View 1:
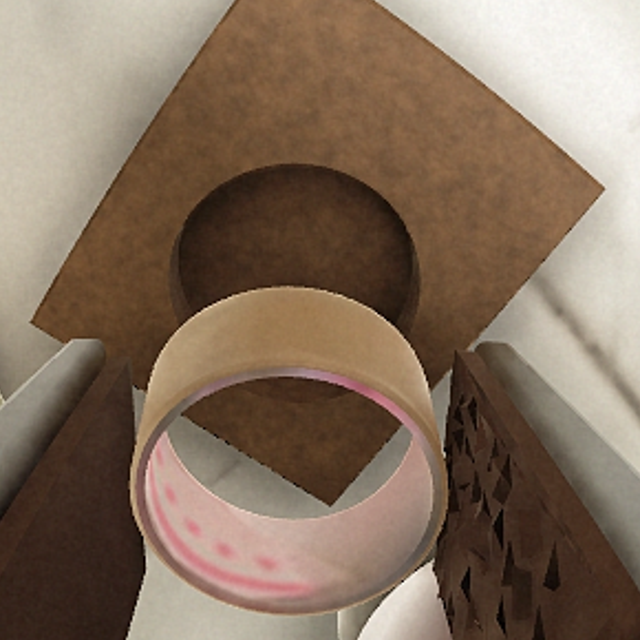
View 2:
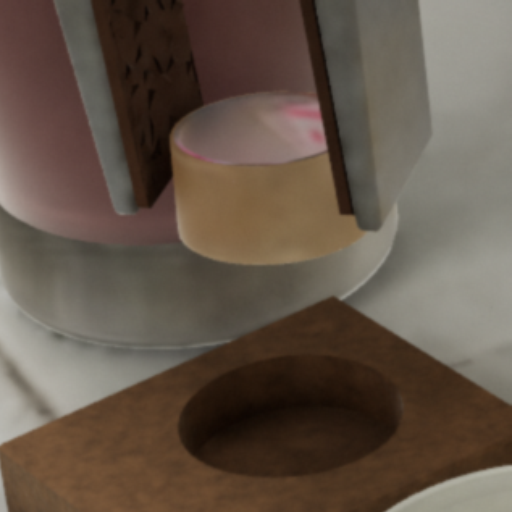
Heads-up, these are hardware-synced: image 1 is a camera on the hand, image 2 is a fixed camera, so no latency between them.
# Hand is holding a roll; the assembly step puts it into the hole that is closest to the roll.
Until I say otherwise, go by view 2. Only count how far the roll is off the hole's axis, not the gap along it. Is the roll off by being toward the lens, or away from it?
Away from the lens, 3.9 mm.
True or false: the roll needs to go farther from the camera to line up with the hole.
False
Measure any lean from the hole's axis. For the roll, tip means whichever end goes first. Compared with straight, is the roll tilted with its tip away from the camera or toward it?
It's tilted with its tip toward the camera.
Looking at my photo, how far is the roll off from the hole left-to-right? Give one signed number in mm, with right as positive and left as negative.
+2.0 mm
